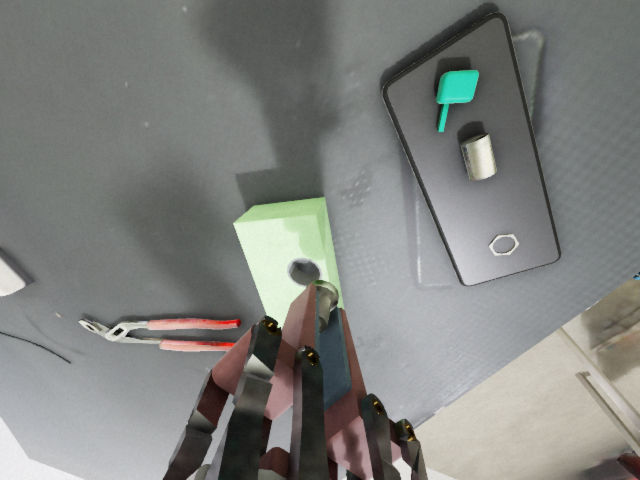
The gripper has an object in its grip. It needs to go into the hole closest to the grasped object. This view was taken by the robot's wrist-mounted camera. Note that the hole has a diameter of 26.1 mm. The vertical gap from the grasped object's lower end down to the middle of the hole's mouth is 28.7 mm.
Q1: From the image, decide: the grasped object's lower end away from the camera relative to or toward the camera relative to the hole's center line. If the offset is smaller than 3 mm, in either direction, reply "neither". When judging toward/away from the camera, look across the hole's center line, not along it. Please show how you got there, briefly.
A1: Leading end at (322, 293), hole at (304, 273)
Gap along the axis ≈ 28.7 mm
Pushed straight in, it lands at (327, 270)
Its miss has a component of 9.8 px toward the camera
Scale that way ≈ 0.99 px/mm
Offset = 9.8 / 0.99 = 9.9 mm
Final answer: toward
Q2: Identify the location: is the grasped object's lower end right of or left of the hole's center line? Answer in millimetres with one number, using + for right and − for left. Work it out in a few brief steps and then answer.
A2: Leading end at (322, 293), hole at (304, 273)
Gap along the axis ≈ 28.7 mm
Pushed straight in, it lands at (327, 270)
Its miss has a component of 21.5 px right
Scale that way ≈ 1.23 px/mm
Offset = 21.5 / 1.23 = 17.5 mm
Final answer: 17.5
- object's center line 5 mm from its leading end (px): (320, 298)
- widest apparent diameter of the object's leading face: 34 px
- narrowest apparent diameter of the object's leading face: 26 px
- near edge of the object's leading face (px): (326, 280)
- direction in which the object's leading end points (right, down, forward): [0.19, -0.46, 0.87]
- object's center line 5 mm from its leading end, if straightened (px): (320, 298)
